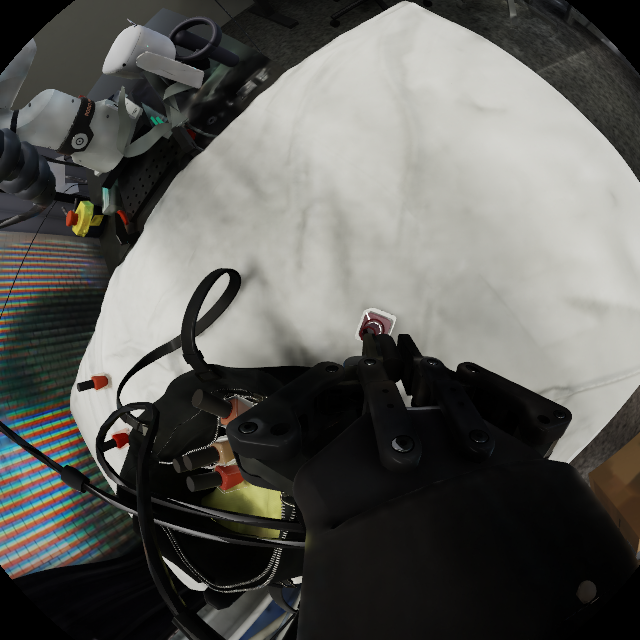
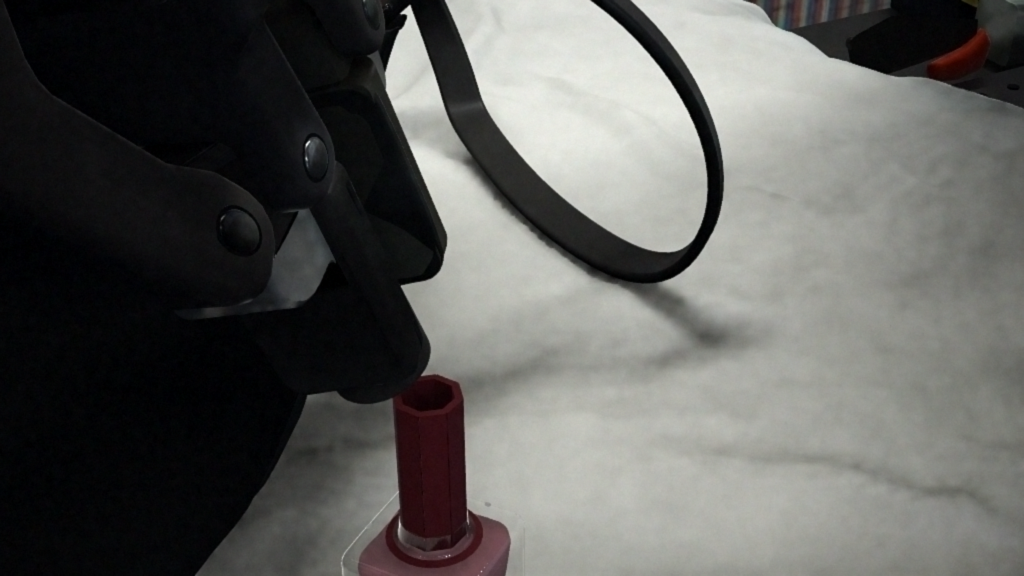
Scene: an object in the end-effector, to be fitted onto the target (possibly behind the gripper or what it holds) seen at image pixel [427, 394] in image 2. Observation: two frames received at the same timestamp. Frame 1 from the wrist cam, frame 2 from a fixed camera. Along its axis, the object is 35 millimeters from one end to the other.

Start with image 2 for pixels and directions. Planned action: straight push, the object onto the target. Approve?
Not yet. Swing the object's tail end 18° to the right and 11° away from the viewer, pivoting on its leading end. Move the object 0.0073 m to the right and 0.0106 m away from the viewer. Then push it straight on.
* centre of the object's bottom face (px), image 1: (382, 345)
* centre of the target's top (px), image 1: (367, 334)
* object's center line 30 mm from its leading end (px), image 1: (389, 367)
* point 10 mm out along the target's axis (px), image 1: (365, 336)
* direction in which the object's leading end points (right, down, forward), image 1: [0.06, -0.34, 0.94]
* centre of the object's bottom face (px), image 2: (381, 363)
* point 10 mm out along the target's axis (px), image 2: (425, 347)
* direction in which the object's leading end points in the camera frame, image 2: [0.30, 0.68, 0.67]
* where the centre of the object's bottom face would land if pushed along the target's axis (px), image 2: (387, 435)
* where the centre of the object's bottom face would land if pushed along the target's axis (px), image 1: (384, 341)
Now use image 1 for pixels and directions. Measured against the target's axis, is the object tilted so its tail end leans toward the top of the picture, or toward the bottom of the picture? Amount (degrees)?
down, 15°
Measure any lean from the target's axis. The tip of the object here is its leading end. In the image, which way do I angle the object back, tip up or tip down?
Tip down
